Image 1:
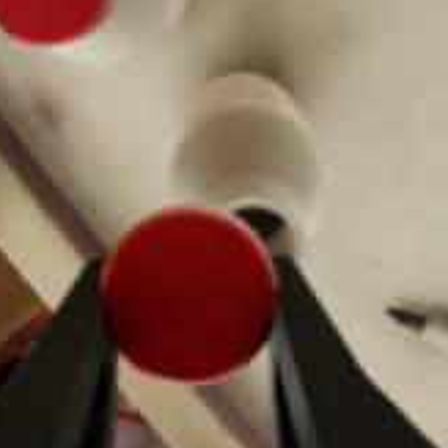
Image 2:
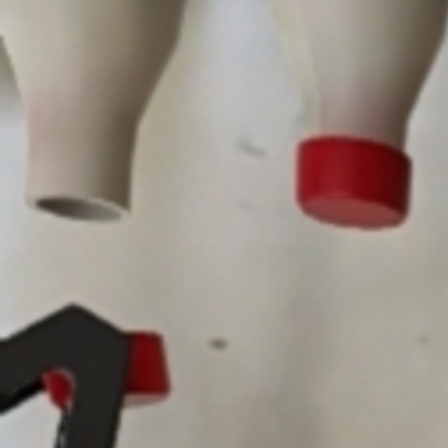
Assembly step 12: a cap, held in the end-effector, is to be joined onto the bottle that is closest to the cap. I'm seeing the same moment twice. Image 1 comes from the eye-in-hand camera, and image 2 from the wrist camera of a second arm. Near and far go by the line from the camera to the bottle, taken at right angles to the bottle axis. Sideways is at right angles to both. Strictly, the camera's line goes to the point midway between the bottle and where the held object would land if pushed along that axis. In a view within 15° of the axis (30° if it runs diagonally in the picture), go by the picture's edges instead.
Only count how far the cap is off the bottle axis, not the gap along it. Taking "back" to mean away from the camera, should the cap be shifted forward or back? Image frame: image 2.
back
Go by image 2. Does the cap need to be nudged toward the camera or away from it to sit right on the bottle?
Away from it
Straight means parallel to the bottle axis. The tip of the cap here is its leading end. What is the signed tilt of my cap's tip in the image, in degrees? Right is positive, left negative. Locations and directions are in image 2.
-12.4°
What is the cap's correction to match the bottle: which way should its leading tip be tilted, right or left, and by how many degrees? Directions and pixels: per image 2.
Right, 12.4 degrees
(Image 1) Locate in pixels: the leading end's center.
(190, 285)
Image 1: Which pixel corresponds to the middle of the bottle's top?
(252, 249)
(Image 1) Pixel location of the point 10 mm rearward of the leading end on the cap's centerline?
(189, 295)
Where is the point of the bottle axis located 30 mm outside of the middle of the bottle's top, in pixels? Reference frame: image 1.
(257, 309)
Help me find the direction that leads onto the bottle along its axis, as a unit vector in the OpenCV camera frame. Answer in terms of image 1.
[0.08, -0.21, 0.97]
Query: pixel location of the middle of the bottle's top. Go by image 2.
(78, 209)
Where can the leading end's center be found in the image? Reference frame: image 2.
(101, 341)
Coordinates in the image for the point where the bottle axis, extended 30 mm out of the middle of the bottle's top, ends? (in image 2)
(71, 334)
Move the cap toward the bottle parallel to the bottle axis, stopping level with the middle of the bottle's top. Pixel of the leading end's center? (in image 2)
(109, 201)
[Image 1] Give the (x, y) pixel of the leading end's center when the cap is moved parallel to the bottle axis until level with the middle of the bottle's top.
(199, 224)
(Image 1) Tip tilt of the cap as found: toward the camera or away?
As found, the tip is tilted 12.6° away from the camera.
